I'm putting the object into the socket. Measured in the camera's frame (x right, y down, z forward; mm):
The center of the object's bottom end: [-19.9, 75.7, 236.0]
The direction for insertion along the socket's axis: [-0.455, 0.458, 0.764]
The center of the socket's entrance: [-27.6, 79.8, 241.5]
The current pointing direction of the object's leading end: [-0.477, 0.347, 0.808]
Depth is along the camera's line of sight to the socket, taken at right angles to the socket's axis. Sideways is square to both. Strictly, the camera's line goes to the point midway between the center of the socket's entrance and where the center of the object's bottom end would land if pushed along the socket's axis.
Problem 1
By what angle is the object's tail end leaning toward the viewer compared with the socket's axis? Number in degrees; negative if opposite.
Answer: 2
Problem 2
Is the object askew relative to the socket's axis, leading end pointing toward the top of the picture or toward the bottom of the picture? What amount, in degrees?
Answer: up, 7°
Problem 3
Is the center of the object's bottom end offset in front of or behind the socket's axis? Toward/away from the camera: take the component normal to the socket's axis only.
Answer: behind
